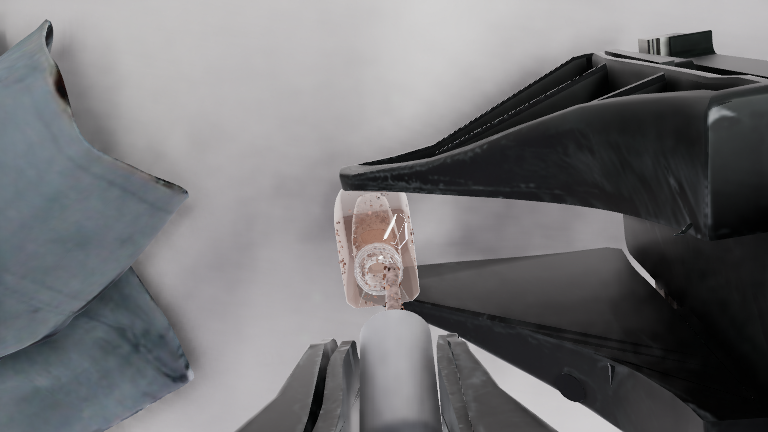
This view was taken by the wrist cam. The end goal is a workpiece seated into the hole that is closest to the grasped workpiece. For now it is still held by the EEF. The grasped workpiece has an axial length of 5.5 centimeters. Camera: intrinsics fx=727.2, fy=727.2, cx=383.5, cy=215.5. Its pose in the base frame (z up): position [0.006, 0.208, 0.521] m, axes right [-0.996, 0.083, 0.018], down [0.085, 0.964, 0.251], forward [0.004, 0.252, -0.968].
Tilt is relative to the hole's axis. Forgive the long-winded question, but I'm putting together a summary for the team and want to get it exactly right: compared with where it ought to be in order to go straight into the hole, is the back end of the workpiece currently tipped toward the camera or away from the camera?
Away

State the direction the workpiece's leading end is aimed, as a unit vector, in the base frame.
[-0.02, -0.29, -0.96]

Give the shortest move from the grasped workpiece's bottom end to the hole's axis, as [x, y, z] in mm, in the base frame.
[3.0, 2.5, 0.0]

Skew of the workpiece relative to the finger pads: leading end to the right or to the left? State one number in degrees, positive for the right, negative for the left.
-1

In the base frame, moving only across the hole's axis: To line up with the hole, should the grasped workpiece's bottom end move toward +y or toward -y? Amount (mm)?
+y, 2.5 mm

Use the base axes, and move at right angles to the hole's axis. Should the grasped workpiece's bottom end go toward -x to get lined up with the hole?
No

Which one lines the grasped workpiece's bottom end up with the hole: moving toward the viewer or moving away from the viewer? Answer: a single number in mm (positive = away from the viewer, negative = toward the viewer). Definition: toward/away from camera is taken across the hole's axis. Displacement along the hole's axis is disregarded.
2.6

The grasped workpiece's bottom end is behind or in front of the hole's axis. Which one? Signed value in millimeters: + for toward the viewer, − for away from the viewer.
2.6
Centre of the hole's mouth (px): x=378, y=275
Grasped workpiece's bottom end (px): x=391, y=268
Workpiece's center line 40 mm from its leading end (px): x=398, y=391
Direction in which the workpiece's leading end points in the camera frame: [-0.03, -0.52, 0.85]
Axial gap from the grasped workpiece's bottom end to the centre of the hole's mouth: 2.9 mm
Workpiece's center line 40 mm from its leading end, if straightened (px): x=397, y=338
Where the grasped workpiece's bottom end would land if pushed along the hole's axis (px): x=390, y=264
